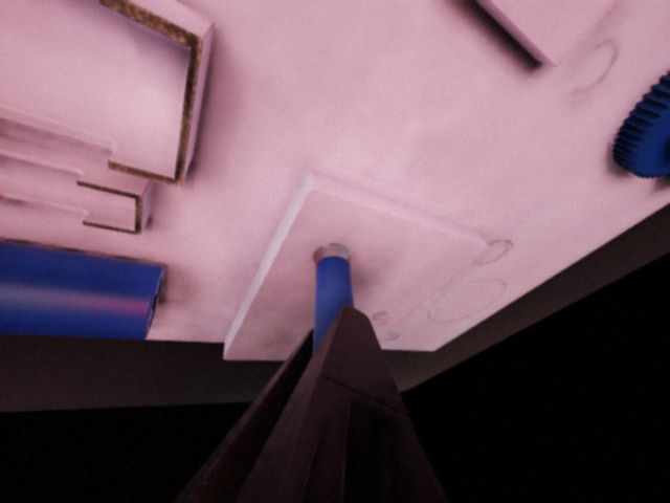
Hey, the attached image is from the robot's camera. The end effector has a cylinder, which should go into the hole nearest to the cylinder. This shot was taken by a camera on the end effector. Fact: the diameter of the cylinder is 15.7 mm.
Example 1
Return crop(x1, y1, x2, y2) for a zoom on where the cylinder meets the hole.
crop(260, 220, 400, 360)
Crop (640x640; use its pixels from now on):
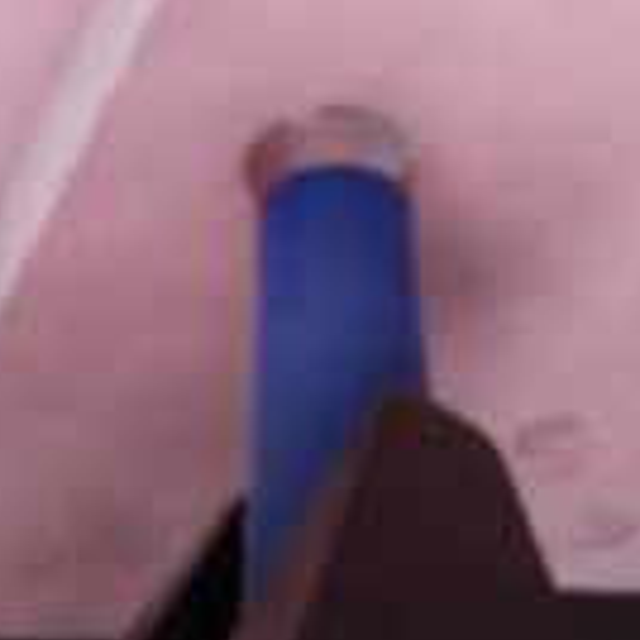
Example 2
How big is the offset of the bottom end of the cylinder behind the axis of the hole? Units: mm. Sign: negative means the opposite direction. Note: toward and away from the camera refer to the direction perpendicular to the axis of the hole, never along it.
-0.4
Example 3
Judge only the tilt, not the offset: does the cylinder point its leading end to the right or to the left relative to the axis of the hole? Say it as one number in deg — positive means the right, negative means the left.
8
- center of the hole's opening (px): (325, 164)
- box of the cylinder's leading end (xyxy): [256, 160, 415, 268]
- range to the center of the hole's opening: 12.5 cm
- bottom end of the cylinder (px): (336, 216)
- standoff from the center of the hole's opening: 7.2 mm
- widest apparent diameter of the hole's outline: 166 px
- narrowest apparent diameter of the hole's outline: 106 px
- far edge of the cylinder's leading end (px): (347, 267)
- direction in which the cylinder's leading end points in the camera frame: [-0.03, -0.70, 0.71]
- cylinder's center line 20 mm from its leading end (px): (341, 390)
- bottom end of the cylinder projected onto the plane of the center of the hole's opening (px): (323, 161)
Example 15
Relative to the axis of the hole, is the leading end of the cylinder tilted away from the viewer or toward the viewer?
away
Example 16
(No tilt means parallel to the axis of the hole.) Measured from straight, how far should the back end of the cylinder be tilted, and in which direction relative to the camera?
5°, away from the camera
